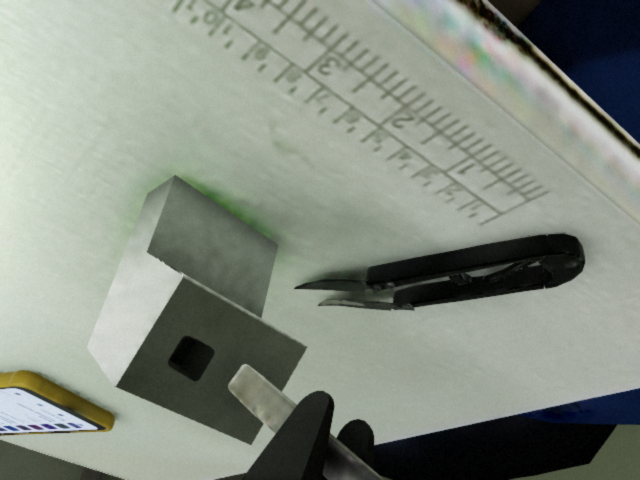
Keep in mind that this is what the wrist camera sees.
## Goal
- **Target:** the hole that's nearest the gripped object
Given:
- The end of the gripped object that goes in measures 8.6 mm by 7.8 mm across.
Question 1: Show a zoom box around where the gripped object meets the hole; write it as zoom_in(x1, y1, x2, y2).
zoom_in(130, 280, 330, 480)
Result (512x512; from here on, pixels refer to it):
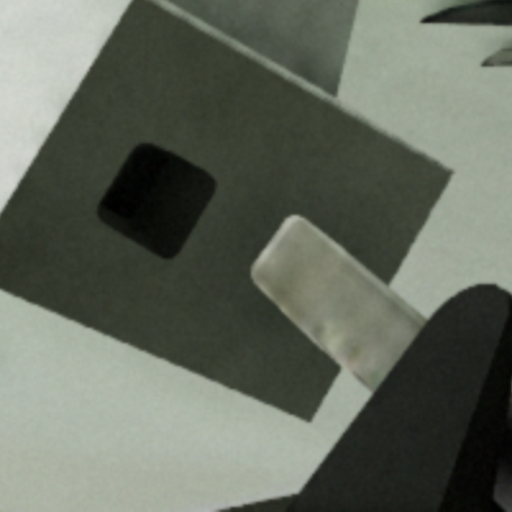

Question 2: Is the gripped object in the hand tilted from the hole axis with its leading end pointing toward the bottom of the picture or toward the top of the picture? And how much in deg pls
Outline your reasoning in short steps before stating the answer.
Leading end at (277, 248)
20 mm back along its center line: (371, 330)
If it were straight, that would be at (374, 330)
The difference has a component of 1.3 px toward the top of the picture
At about 10.85 px/mm, that's 1.3 / 10.85 = 0.1 mm
Its tail end leans asin(0.1 / 20) = 0° that way
Answer: 0 degrees

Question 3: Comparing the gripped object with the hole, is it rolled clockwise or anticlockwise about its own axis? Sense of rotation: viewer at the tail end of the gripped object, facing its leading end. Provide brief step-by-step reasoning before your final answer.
Across its leading end, its midline runs from (253, 281) to (301, 215)
Matched to the hole, that would run from (257, 283) to (298, 213)
So it's rolled about 7° clockwise
Answer: clockwise

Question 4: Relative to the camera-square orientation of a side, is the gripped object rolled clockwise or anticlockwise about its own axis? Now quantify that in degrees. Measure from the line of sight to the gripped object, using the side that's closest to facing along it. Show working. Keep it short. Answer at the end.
Across its leading end, its midline runs from (253, 281) to (301, 215)
Square to the camera, that would run from (251, 279) to (303, 217)
So it's rolled about 5° anticlockwise
Answer: 5 degrees anticlockwise
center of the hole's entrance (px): (156, 200)
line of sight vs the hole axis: 29 degrees
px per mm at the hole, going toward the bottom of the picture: 9.3
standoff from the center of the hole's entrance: 14.8 mm
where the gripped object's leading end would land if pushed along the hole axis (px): (218, 198)
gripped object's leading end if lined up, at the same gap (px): (212, 252)
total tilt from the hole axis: 1 degree
